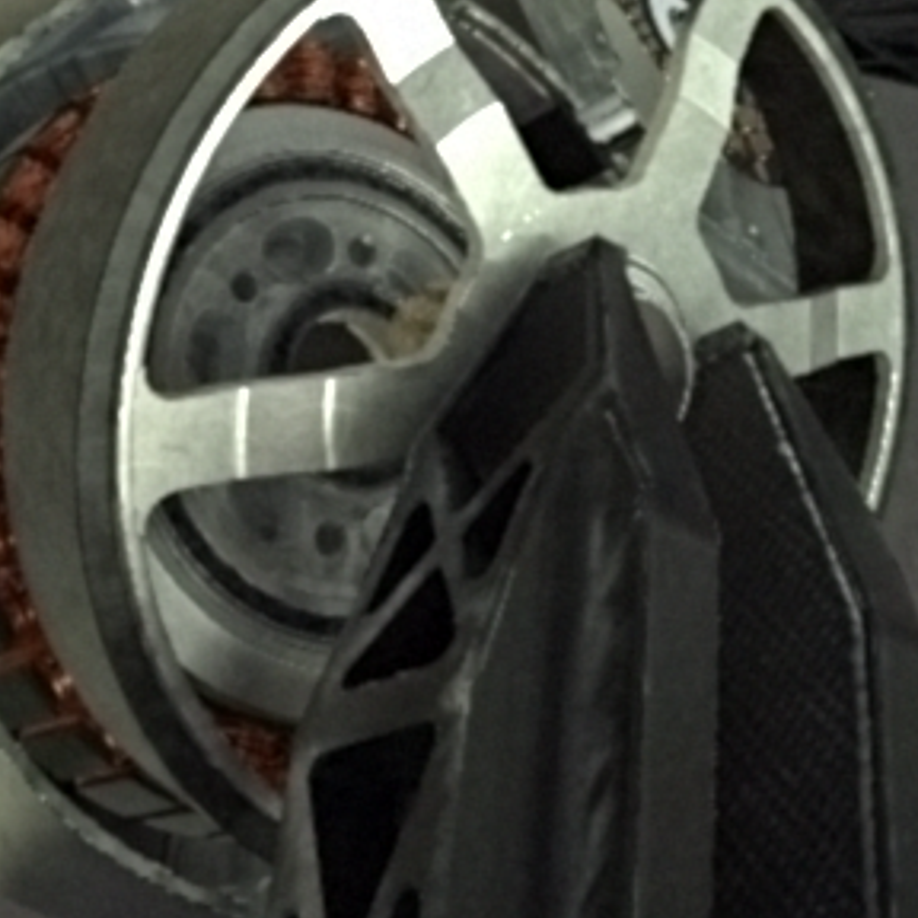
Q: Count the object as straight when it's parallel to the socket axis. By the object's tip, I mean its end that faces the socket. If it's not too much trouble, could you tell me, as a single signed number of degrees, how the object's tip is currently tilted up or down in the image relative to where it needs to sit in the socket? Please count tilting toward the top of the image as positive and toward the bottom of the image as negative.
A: +19°
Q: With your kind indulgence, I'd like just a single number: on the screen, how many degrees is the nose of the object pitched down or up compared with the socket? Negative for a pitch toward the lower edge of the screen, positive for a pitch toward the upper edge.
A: +19°
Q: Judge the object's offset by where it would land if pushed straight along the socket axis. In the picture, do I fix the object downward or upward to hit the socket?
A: Fix it downward in the picture.
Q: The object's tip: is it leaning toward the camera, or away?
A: away
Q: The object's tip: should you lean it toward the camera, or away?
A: toward
